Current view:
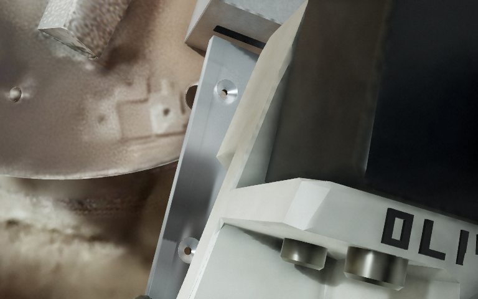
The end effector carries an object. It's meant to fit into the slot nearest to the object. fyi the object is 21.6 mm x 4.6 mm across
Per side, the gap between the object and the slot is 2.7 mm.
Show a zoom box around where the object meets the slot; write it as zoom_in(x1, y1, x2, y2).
zoom_in(120, 10, 370, 260)
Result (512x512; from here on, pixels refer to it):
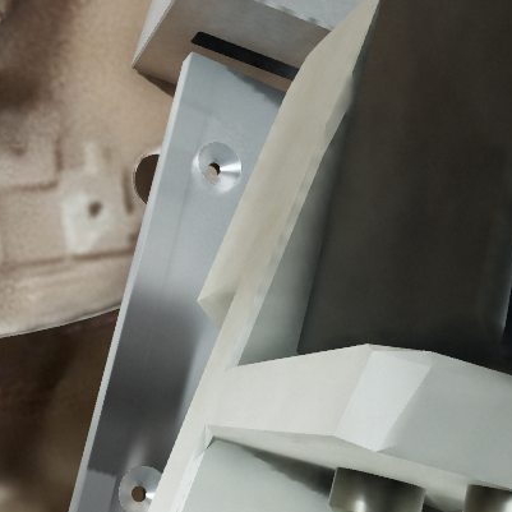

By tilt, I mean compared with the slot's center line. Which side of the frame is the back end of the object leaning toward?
Right

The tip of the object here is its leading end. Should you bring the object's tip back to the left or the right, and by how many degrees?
The right, 4°

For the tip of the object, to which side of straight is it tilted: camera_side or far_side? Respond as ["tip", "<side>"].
["tip", "far_side"]

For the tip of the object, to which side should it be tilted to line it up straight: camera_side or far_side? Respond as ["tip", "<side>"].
["tip", "camera_side"]

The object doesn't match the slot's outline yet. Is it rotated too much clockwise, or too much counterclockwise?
It's rotated too much clockwise.

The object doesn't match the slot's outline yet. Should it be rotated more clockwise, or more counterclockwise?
It should be rotated more counterclockwise.
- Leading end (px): (236, 76)
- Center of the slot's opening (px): (257, 60)
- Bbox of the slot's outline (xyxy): [189, 30, 326, 88]
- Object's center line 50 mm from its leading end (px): (182, 307)
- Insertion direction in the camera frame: [0.29, -0.95, 0.06]
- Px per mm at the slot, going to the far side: 1.4
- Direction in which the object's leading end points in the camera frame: [0.19, -0.91, 0.36]
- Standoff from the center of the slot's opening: 4.5 mm
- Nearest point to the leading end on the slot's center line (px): (250, 81)
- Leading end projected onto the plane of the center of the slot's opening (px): (242, 55)
